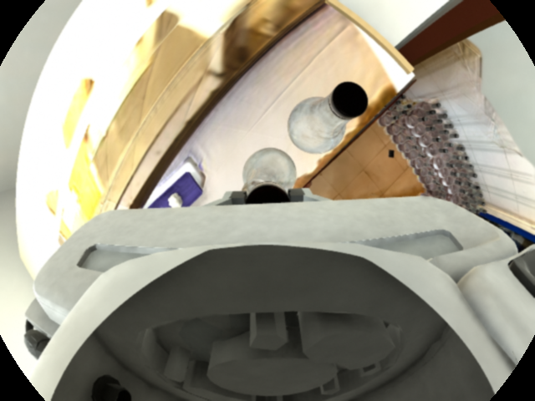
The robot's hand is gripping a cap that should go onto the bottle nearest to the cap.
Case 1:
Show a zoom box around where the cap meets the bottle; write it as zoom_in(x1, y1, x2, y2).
zoom_in(210, 140, 310, 240)
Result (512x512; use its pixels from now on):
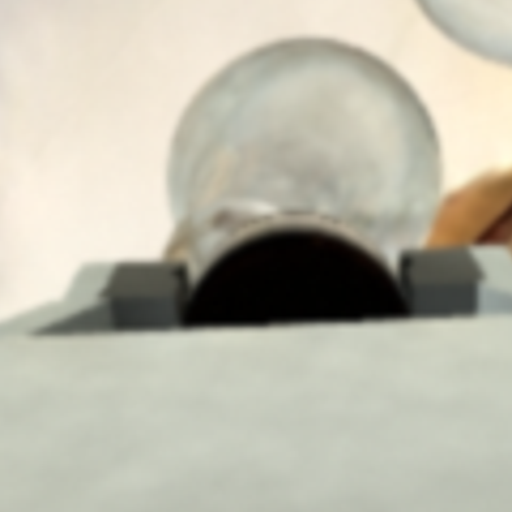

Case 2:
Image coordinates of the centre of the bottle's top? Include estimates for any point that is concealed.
(227, 295)

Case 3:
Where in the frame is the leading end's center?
(296, 317)

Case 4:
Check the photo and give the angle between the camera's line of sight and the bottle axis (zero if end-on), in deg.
16

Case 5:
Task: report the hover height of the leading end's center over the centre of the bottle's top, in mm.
21.0

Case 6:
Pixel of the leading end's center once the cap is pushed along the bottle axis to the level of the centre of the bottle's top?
(307, 283)

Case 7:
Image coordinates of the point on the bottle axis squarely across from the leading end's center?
(205, 330)

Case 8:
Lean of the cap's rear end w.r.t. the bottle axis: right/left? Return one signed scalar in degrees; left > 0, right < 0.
-5

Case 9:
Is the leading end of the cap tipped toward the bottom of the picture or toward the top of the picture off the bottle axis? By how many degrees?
0°

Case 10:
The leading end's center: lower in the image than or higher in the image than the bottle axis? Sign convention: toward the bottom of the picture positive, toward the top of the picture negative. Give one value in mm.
-2.2

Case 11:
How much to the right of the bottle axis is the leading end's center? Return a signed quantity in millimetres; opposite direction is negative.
12.8

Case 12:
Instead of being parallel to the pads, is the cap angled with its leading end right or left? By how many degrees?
Unclear from this view: somewhere between 30° left and 8° right. A closer look or another angle would help.
